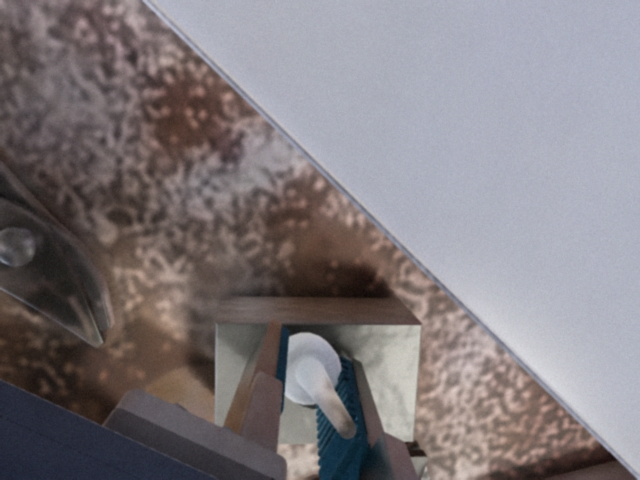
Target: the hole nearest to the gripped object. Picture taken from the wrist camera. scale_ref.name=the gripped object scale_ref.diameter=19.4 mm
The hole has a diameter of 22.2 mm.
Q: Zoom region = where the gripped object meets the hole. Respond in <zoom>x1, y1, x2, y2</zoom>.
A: <zoom>140, 200, 420, 480</zoom>
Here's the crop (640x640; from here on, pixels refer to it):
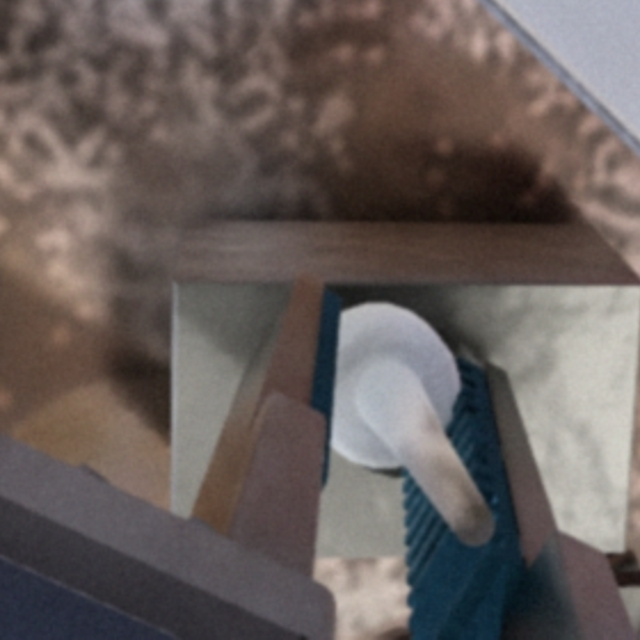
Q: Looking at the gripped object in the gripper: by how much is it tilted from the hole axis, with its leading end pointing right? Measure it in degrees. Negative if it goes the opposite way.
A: -5
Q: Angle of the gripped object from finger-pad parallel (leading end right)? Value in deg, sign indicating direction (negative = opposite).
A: 1
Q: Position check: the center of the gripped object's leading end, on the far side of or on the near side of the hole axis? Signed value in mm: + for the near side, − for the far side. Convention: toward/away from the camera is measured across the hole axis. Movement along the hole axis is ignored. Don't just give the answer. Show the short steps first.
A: Leading end at [374, 373], hole at [409, 403]
Gap along the axis ≈ 2.3 mm
Pushed straight in, it lands at [373, 367]
Its miss has a component of 43.3 px to the near side
Scale that way ≈ 6.81 px/mm
Offset = 43.3 / 6.81 = 6.4 mm
Final answer: 6.4
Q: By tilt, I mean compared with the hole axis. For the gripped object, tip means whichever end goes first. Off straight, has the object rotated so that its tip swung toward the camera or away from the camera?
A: Away from the camera
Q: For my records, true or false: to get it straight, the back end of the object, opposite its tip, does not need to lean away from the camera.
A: False
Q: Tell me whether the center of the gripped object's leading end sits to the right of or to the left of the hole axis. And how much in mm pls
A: left, 3.7 mm
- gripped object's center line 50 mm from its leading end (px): [433, 462]
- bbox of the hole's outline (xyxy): [328, 326, 488, 478]
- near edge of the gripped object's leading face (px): [357, 304]
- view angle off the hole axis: 24 deg
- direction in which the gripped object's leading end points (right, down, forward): [-0.14, 0.06, 0.99]
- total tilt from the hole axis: 13 deg
